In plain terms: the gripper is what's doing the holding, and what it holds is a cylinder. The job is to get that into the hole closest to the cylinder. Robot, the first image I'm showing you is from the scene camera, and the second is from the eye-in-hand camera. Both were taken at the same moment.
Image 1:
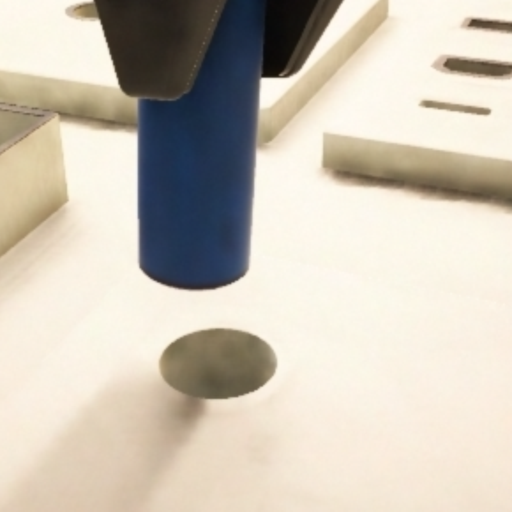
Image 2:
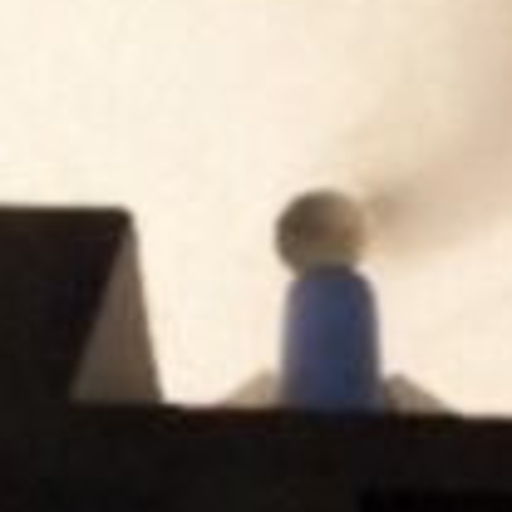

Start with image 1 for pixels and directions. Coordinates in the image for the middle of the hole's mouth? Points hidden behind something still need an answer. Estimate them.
(218, 361)
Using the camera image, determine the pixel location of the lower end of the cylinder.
(194, 265)
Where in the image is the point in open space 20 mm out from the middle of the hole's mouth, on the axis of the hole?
(214, 242)
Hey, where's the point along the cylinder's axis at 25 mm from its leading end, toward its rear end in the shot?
(198, 94)
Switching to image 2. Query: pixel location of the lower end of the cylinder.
(330, 307)
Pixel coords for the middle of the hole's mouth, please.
(323, 235)
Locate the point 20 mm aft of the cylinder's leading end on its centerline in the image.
(330, 386)
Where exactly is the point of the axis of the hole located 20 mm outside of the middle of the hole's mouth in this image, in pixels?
(332, 299)
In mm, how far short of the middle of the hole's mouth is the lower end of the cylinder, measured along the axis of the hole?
14.3 mm
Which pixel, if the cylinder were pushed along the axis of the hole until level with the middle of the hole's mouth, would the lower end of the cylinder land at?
(323, 260)
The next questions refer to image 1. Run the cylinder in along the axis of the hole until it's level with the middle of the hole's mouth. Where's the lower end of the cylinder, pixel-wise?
(197, 346)
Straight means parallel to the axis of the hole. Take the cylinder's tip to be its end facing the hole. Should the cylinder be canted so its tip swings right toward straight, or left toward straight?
Right
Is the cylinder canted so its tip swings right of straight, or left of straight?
Left
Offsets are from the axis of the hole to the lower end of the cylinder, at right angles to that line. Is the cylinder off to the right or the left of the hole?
It's off to the left.
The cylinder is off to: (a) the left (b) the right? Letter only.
a
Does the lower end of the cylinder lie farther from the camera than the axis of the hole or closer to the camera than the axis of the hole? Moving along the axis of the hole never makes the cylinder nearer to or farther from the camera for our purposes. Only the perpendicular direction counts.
farther
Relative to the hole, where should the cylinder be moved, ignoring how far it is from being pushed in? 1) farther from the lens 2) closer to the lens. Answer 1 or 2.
2
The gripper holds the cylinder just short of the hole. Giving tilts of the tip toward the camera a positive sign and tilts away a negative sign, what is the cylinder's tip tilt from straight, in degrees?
+3°
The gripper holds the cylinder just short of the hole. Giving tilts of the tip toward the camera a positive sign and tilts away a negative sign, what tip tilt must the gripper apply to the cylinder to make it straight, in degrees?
-3°
